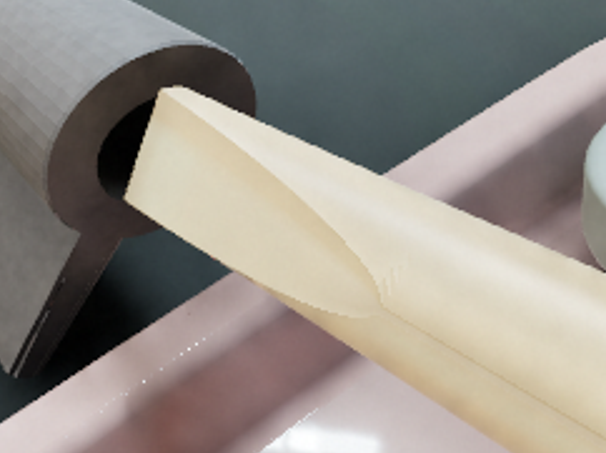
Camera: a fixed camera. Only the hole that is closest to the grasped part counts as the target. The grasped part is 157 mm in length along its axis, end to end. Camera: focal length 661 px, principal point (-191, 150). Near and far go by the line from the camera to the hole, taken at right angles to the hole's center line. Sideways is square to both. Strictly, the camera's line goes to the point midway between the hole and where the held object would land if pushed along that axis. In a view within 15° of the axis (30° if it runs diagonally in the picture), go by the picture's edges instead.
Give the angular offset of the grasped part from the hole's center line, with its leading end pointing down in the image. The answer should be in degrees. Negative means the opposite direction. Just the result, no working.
+8
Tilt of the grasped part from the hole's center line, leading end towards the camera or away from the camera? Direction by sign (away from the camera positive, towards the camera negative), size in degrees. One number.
-5
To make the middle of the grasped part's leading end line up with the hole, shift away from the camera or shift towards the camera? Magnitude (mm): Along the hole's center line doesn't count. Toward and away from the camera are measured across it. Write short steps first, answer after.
Leading end at (151, 143), hole at (151, 149)
Gap along the axis ≈ 3.3 mm
Pushed straight in, it lands at (132, 129)
Its miss has a component of 28.7 px towards the camera
Scale that way ≈ 6.61 px/mm
Offset = 28.7 / 6.61 = 4.3 mm
Final answer: 4.3 mm away
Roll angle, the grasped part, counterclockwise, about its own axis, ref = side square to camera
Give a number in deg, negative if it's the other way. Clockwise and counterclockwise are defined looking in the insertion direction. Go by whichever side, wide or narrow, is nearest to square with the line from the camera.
+24
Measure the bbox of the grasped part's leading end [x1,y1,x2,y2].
[119, 85, 185, 199]
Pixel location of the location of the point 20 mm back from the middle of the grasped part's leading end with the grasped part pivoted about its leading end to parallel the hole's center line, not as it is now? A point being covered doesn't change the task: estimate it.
(308, 266)
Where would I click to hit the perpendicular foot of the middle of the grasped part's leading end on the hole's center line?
(171, 164)
